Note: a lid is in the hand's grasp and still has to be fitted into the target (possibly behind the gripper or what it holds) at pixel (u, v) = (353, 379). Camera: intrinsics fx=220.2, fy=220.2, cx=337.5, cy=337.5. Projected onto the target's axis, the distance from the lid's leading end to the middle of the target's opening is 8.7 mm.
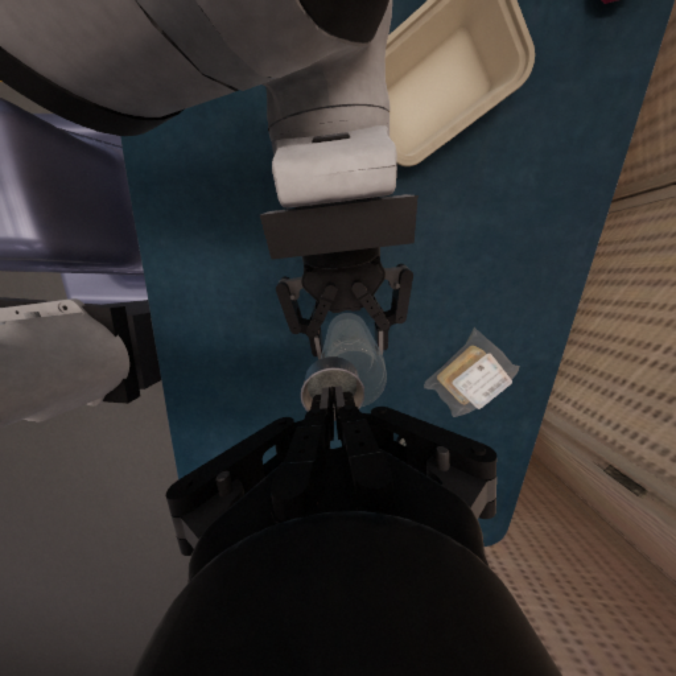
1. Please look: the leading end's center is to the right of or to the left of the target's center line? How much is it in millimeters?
left, 19 mm
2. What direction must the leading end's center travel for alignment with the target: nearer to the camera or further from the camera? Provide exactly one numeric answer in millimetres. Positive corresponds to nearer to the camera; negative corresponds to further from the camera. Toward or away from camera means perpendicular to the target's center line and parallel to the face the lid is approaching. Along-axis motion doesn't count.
-3
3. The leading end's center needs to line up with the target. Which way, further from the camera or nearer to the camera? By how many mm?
further, 3 mm
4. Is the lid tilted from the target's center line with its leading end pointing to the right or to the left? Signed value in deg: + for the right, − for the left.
-4
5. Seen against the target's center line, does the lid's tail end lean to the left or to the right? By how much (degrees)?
right, 4°
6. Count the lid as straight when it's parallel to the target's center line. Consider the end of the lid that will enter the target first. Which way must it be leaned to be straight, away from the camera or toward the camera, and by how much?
Away from the camera, 9°
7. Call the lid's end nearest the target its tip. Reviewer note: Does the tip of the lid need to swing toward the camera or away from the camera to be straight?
The tip needs to swing 9° away from the camera.
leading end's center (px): (332, 380)
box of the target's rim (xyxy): [324, 351, 382, 405]
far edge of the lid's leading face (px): (332, 402)
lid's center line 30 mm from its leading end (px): (333, 403)
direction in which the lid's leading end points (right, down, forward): [-0.06, -0.39, 0.92]
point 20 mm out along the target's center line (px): (354, 389)
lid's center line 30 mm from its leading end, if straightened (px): (330, 398)
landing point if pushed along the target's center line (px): (332, 376)
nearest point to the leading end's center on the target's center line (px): (353, 383)
